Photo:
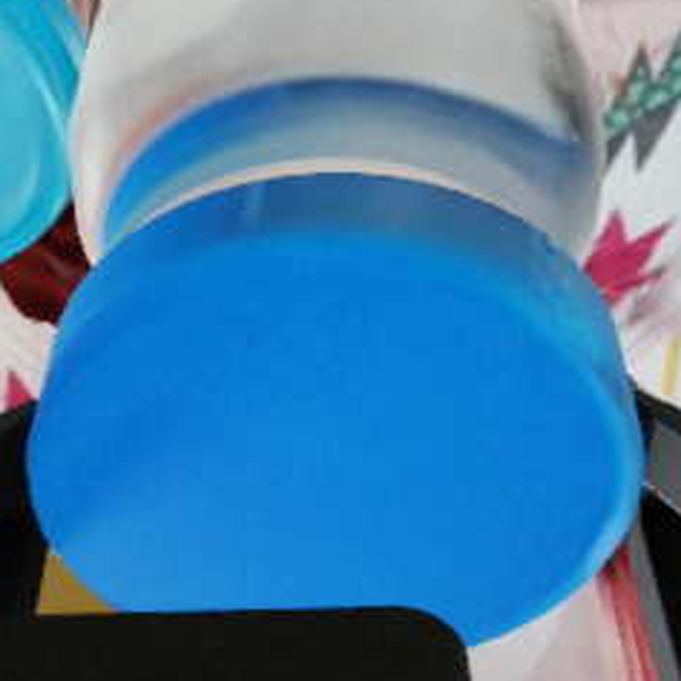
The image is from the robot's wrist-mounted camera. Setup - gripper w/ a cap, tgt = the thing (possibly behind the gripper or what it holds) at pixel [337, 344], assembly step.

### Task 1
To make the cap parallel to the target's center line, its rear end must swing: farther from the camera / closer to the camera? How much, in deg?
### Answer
2° farther
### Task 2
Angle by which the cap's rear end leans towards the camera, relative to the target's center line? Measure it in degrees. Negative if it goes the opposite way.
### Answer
+2
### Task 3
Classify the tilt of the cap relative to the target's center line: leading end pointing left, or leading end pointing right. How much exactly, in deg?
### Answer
0°
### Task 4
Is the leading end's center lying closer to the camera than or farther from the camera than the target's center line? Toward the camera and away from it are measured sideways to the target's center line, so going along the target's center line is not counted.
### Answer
Closer
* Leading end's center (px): (339, 396)
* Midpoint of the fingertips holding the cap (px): (339, 435)
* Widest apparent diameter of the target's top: 488 px
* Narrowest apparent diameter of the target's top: 332 px
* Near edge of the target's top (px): (339, 156)
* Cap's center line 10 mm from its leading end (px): (339, 453)
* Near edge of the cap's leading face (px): (343, 172)
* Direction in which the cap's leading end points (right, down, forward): [-0.03, -0.62, 0.79]
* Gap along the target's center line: 15 mm
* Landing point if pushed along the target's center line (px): (340, 318)
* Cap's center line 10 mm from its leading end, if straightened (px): (338, 455)
